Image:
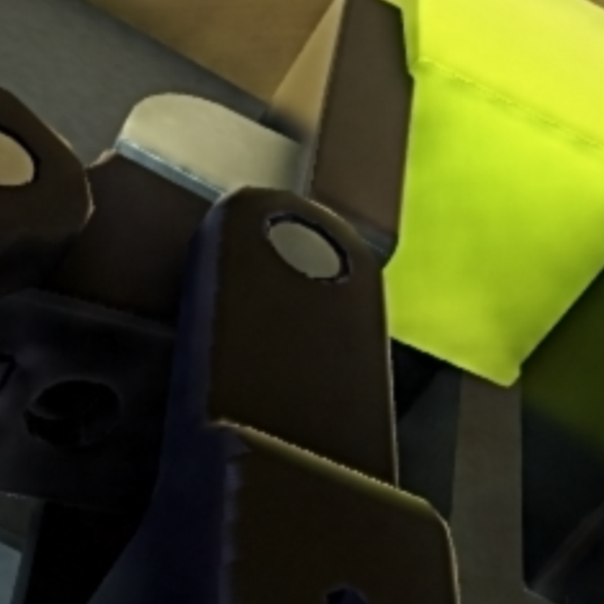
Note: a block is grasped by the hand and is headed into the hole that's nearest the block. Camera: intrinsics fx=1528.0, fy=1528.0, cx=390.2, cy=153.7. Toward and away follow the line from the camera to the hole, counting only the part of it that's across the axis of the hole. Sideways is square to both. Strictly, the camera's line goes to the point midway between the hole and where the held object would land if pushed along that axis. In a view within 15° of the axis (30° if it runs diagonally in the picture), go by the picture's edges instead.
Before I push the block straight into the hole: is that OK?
No. Swing the block's rear end 2° away from the camera, pivoting on its leading end. Turn it 7° clockwise, as seen from its rear end. Move the block 2.2 mm right. Then push it straight in.
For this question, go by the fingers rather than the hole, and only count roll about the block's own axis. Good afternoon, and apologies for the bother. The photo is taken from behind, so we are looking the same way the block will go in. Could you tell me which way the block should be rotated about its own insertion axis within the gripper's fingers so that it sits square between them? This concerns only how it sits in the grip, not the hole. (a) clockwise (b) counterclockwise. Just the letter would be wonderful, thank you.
a
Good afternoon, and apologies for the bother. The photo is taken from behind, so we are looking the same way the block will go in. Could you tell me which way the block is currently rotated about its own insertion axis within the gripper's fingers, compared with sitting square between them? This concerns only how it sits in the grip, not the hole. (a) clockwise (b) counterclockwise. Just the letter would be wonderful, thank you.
b
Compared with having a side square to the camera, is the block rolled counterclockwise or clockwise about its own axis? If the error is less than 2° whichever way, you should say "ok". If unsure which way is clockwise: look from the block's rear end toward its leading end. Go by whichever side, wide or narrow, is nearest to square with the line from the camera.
counterclockwise
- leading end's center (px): (388,246)
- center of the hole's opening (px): (329,361)
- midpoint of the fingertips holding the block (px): (465,181)
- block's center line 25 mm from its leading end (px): (534,53)
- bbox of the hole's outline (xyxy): [161, 207, 464, 538]
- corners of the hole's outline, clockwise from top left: (224,207), (464,339), (449,538), (161,389)
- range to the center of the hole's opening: 15.3 cm
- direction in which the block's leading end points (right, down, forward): [-0.51, 0.70, 0.51]
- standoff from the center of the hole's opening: 14.8 mm
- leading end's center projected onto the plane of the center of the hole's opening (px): (310,349)
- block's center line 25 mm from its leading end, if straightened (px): (536,49)
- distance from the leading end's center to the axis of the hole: 2.2 mm
